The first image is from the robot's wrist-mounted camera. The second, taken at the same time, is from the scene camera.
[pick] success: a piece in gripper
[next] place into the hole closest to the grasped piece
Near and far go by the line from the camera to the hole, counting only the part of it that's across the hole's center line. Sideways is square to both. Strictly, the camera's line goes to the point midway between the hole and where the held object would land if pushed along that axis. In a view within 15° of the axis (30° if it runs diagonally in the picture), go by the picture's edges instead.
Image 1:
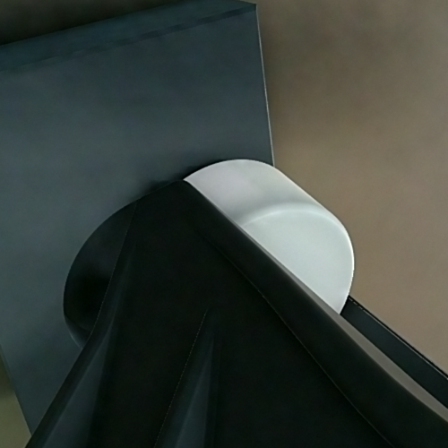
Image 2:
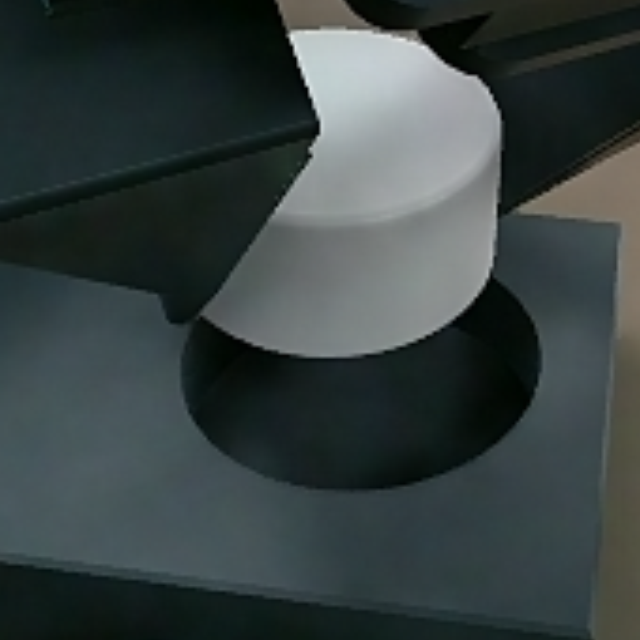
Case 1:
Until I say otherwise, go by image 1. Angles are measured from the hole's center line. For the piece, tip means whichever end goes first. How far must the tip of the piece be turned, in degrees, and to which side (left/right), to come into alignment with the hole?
4 degrees, left

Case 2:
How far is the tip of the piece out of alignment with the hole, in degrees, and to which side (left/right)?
4 degrees, right

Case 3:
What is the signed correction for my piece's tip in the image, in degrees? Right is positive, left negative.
-4°

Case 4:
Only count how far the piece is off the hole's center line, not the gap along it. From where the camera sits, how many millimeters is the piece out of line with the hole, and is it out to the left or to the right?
14.5 mm, to the right

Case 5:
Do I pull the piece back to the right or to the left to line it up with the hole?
left
